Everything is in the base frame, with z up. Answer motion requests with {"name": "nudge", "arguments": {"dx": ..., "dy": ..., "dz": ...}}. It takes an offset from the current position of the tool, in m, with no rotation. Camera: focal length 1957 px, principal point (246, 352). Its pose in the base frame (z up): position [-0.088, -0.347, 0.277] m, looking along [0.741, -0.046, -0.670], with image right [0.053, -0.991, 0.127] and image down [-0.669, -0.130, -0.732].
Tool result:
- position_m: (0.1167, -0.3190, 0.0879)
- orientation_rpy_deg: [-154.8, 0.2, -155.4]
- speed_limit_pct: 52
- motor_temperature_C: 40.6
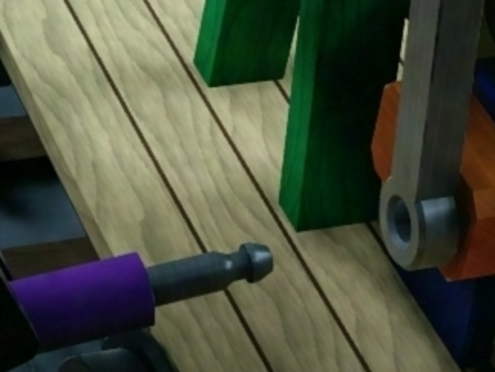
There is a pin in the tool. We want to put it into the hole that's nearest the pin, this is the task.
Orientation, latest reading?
[-154.8, 0.2, -155.4]
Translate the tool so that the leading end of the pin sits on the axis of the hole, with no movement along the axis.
{"name": "nudge", "arguments": {"dx": -0.0002, "dy": 0.0000, "dz": 0.0031}}
